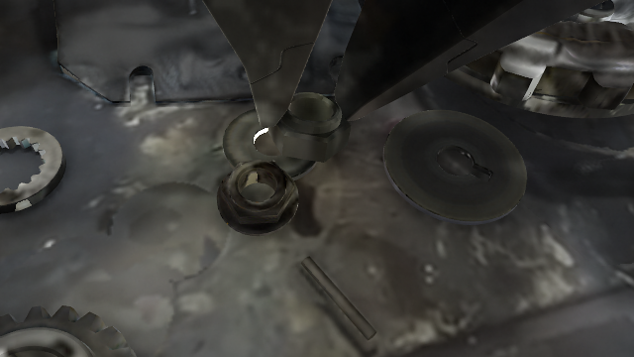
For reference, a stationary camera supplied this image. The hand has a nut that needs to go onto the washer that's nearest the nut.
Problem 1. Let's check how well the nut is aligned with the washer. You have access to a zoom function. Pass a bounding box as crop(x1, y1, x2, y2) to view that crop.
crop(180, 30, 450, 300)
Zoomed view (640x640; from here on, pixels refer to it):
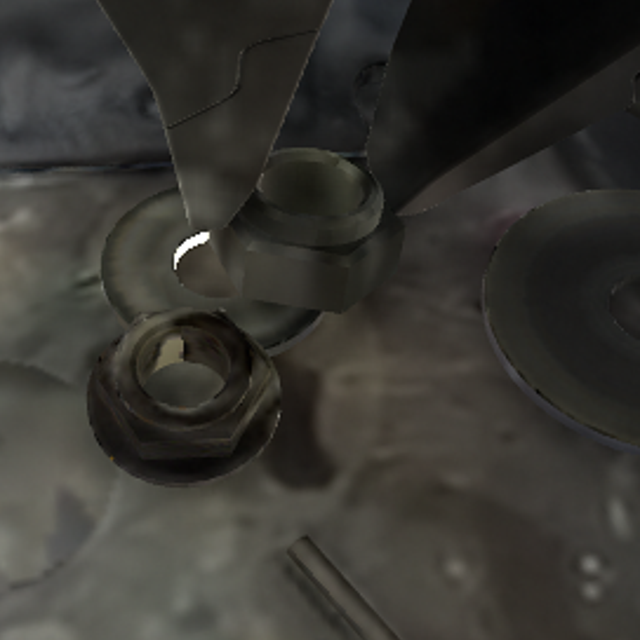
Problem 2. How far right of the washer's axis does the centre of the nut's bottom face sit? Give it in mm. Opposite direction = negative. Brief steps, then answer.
Lower end at (302, 256), washer at (219, 262)
Gap along the axis ≈ 5.3 mm
Pushed straight on, it lands at (299, 285)
Its miss has a component of 81.2 px right
Scale that way ≈ 8.09 px/mm
Offset = 81.2 / 8.09 = 10.0 mm
Final answer: +10.0
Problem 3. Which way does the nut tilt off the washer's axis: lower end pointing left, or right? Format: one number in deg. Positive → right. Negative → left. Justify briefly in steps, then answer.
Lower end at (302, 256)
10 mm back along its center line: (312, 185)
If it were straight, that would be at (308, 197)
The difference has a component of 3.5 px right
At about 8.75 px/mm, that's 3.5 / 8.75 = 0.4 mm
Its upper end leans asin(0.4 / 10) = 2° that way, so its lower end points left
Final answer: -2
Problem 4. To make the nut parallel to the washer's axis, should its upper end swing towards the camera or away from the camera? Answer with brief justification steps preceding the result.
Lower end at (302, 256)
10 mm back along its center line: (312, 185)
If it were straight, that would be at (308, 197)
The difference has a component of 13.2 px away from the camera
At about 6.19 px/mm, that's 13.2 / 6.19 = 2.1 mm
Its upper end leans asin(2.1 / 10) = 12° that way, so its lower end points towards the camera
Final answer: Towards
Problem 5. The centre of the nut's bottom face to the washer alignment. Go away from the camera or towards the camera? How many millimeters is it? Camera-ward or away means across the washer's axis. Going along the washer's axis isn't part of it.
Away, 2.8 mm
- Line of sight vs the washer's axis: 42 deg
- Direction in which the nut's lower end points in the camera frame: [-0.13, 0.76, 0.64]
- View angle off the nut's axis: 55 deg
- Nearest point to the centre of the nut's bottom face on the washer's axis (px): (219, 233)
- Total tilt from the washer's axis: 13 deg
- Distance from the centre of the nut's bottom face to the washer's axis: 10.4 mm
